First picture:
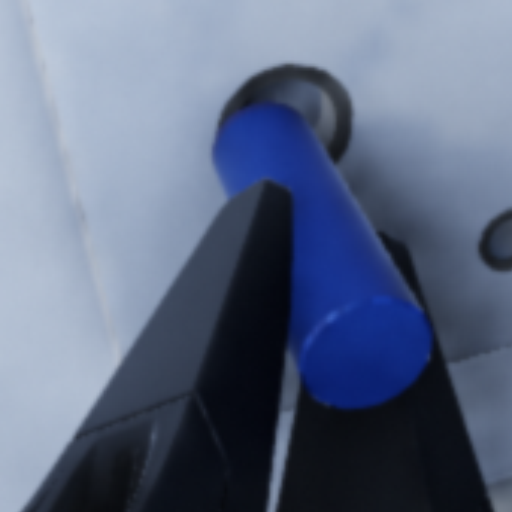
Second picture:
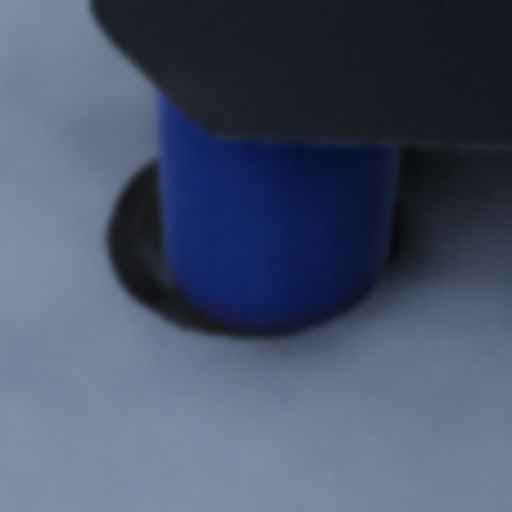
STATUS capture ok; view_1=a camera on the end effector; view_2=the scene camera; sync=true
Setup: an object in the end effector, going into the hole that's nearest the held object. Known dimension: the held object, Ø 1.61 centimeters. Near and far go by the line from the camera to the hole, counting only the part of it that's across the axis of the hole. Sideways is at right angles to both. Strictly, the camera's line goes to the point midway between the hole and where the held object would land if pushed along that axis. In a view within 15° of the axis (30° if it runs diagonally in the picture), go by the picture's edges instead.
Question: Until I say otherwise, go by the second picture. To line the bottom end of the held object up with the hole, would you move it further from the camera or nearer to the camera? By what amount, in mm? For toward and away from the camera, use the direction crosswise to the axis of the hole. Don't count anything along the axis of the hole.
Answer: Further, 4.0 mm
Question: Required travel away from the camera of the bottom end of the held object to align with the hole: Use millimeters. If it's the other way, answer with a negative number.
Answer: 4.0
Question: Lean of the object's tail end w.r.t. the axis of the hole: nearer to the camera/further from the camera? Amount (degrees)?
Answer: Nearer, 1°
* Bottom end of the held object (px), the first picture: x=262, y=147
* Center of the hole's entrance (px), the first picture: x=285, y=131
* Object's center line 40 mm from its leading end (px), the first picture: x=341, y=307
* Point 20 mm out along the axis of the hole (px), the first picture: x=325, y=194
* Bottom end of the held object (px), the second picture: x=275, y=251
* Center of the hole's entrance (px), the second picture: x=252, y=227
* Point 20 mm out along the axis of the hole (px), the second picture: x=241, y=6
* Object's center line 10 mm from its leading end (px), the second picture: x=277, y=149
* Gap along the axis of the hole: 1.4 mm
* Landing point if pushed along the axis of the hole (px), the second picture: x=275, y=264
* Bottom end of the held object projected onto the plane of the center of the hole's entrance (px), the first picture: x=260, y=143
